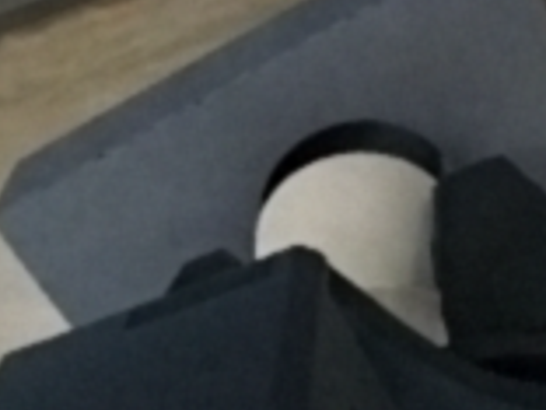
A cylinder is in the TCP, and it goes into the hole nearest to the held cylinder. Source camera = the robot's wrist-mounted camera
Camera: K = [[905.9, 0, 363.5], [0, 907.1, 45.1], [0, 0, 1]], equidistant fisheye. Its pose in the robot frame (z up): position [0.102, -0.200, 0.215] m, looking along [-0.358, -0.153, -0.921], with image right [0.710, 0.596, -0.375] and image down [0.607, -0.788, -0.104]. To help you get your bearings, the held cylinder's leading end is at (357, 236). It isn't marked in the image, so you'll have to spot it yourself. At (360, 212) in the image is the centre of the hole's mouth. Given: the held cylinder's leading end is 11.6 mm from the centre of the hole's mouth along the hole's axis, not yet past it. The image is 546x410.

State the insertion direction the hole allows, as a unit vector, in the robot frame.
[-0.60, 0.00, -0.80]
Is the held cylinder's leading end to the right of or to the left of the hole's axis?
left
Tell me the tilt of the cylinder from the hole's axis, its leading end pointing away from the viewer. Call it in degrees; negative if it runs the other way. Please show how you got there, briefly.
Leading end at (357, 236)
10 mm back along its center line: (360, 276)
If it were straight, that would be at (365, 269)
The difference has a component of 5.7 px away from the viewer
At about 5.97 px/mm, that's 5.7 / 5.97 = 1.0 mm
Its back end leans asin(1.0 / 10) = 6° that way, so its leading end points toward the viewer
Answer: -6
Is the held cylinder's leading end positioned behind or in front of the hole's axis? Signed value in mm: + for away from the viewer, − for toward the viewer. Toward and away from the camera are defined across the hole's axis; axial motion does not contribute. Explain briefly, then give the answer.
Leading end at (357, 236), hole at (360, 212)
Gap along the axis ≈ 11.6 mm
Pushed straight in, it lands at (348, 203)
Its miss has a component of 12.1 px toward the viewer
Scale that way ≈ 5.42 px/mm
Offset = 12.1 / 5.42 = 2.2 mm
Answer: -2.2
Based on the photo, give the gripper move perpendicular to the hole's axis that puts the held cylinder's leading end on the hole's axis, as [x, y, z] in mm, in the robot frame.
[2.1, -0.3, -1.6]
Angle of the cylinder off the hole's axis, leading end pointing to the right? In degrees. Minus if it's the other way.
6
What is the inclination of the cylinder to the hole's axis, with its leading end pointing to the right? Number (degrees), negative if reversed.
6
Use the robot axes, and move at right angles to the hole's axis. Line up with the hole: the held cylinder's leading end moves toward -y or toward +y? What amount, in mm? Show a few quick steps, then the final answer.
Move to the right ≈ 1.4 mm, along [0.52, 0.76, -0.39]
Move away from the viewer ≈ 2.2 mm, along [0.61, -0.65, -0.46]
y: 1.4 × 0.76 + 2.2 × -0.65 = -0.4 mm
Answer: 0.4 mm -y
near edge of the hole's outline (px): (336, 122)
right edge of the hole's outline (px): (457, 186)
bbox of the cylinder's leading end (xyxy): [257, 151, 456, 312]
